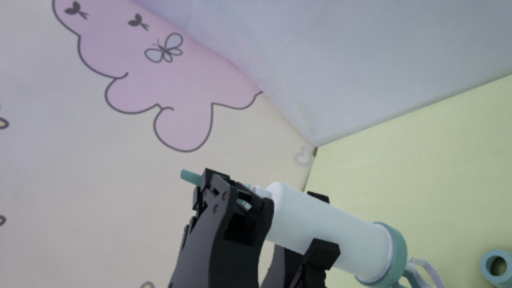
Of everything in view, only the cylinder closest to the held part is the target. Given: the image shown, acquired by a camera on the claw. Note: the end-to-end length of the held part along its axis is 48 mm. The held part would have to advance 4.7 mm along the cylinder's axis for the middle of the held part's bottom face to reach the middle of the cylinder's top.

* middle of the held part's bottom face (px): (243, 197)
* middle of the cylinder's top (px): (249, 200)
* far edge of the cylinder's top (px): (245, 198)
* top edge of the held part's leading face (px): (249, 183)
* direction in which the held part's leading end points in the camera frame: [0.89, 0.39, 0.24]
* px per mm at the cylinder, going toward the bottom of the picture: 1.4
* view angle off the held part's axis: 74°
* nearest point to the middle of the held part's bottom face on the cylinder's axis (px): (243, 197)
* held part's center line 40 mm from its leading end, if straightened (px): (192, 175)
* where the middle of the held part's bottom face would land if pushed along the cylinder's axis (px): (249, 200)
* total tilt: 3°
